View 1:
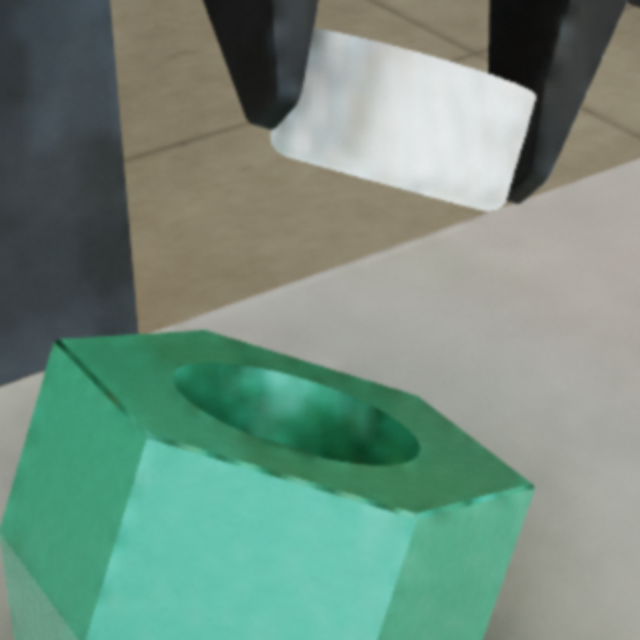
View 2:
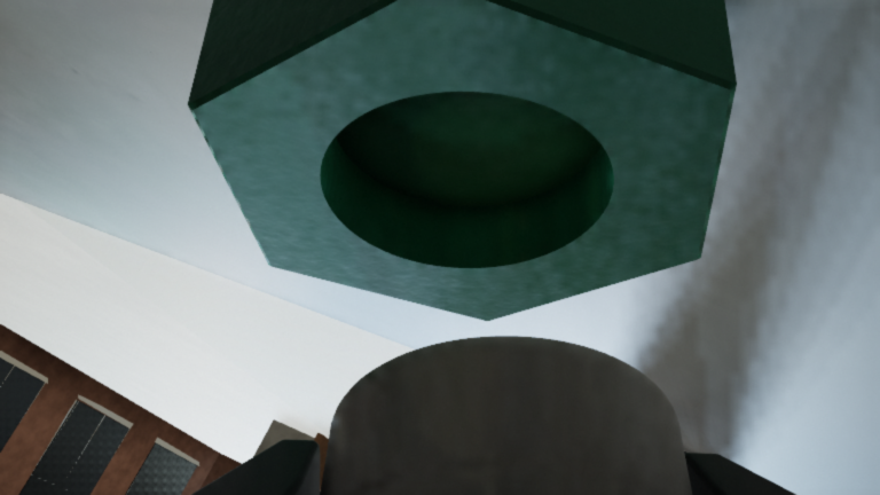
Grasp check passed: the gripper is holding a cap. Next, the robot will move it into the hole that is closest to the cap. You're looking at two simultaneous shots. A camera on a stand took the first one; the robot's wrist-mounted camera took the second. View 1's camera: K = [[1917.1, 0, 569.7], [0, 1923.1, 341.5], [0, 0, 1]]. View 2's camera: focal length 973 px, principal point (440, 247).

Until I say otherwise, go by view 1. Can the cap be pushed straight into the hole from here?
Not yet. Swing the cap's tail end 3° to the right and 8° toward the viewer, pivoting on its leading end. Move the cap 2.0 mm to the left and 8.4 mm toward the viewer. Then slide it straight in.
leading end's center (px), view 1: (386, 184)
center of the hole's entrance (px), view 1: (300, 412)
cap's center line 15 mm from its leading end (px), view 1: (411, 89)
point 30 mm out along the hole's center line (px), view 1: (358, 229)
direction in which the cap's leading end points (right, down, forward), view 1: [-0.26, 0.96, 0.05]
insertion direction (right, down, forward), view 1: [-0.32, 0.93, 0.19]
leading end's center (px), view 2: (503, 427)
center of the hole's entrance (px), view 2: (466, 191)
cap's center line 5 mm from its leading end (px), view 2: (504, 468)
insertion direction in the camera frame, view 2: [0.05, -0.84, 0.53]
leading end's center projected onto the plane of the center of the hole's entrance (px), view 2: (508, 162)
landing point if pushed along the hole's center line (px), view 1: (316, 402)
